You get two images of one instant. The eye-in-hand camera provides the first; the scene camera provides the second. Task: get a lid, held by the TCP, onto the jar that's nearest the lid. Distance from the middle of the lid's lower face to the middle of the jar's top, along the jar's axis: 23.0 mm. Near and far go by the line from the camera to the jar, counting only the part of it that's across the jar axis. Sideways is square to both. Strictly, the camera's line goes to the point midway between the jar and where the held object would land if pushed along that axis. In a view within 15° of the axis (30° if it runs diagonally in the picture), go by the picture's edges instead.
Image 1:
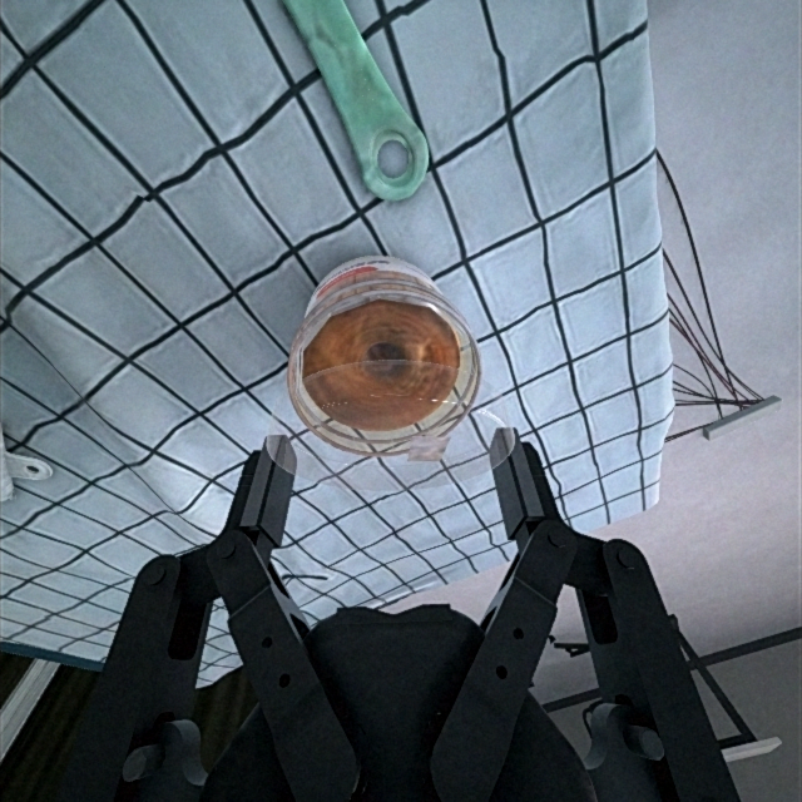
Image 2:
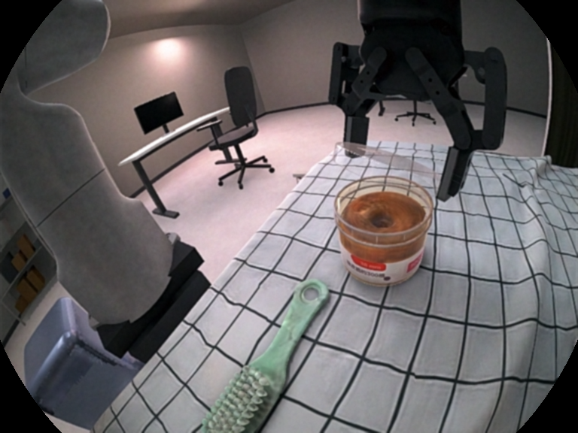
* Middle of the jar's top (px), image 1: [388, 388]
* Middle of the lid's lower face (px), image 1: [391, 429]
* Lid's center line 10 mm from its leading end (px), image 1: [392, 454]
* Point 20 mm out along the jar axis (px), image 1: [392, 416]
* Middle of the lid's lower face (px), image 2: [386, 172]
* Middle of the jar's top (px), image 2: [383, 199]
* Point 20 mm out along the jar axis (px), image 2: [382, 177]
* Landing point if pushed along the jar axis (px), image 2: [386, 197]
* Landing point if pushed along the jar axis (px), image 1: [386, 395]
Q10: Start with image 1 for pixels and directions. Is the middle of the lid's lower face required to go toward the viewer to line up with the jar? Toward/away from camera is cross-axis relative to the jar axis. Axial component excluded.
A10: Yes
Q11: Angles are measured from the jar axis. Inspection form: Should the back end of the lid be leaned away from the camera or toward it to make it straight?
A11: The back end should be leaned 23° toward the camera.
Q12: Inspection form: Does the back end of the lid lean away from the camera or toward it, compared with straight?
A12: The back end leans 23° away from the camera.
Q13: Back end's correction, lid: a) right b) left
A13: a
